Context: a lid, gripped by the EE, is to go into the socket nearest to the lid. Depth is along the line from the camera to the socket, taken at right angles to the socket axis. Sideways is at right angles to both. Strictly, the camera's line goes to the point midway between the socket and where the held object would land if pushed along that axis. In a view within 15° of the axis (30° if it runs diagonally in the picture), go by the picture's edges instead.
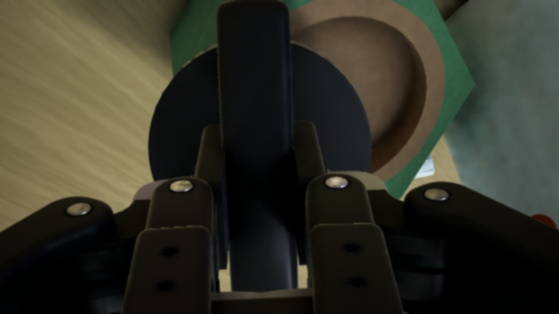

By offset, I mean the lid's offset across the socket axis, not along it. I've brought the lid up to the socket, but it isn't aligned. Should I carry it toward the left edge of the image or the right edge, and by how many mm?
The right edge, 28.0 mm
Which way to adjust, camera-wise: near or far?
Far.
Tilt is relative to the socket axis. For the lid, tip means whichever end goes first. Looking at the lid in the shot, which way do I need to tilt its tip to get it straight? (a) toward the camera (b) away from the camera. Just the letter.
a
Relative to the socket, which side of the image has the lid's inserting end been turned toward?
Right
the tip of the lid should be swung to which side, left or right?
left
